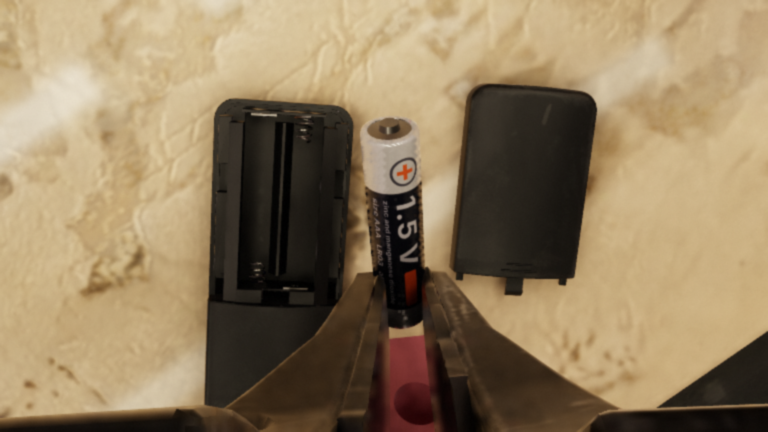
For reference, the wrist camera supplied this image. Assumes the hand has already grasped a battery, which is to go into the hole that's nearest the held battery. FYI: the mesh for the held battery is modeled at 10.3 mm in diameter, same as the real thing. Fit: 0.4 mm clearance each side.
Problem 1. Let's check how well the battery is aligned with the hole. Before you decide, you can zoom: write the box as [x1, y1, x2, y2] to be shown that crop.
[160, 32, 560, 432]
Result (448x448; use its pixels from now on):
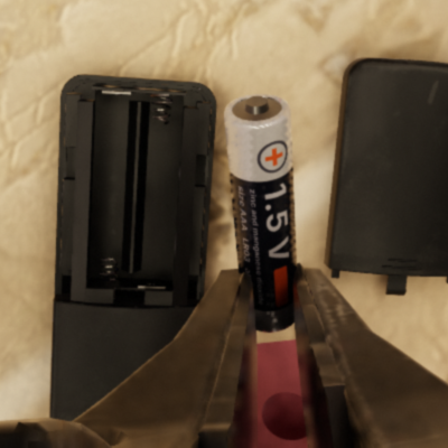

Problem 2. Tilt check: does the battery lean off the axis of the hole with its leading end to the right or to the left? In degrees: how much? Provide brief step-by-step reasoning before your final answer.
Leading end at (270, 314)
30 mm back along its center line: (261, 178)
If it were straight, that would be at (299, 193)
The difference has a component of 41.5 px to the left
At about 6.21 px/mm, that's 41.5 / 6.21 = 6.7 mm
Its back end leans asin(6.7 / 30) = 13° that way, so its leading end points to the right
Final answer: right, 13°

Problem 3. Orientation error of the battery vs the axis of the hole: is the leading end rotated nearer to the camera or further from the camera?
nearer

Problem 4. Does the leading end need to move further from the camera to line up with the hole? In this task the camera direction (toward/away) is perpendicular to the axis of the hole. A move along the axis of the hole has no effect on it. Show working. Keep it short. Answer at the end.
Leading end at (270, 314), hole at (288, 415)
Gap along the axis ≈ 24.1 mm
Pushed straight in, it lands at (252, 389)
Its miss has a component of 14.9 px further from the camera
Scale that way ≈ 4.17 px/mm
Offset = 14.9 / 4.17 = 3.6 mm
Final answer: no
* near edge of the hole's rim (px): (283, 439)
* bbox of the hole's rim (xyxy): [261, 392, 315, 440]
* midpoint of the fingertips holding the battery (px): (267, 263)
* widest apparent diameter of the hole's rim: 56 px
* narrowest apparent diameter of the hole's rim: 46 px
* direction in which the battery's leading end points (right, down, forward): [0.06, 0.81, 0.58]
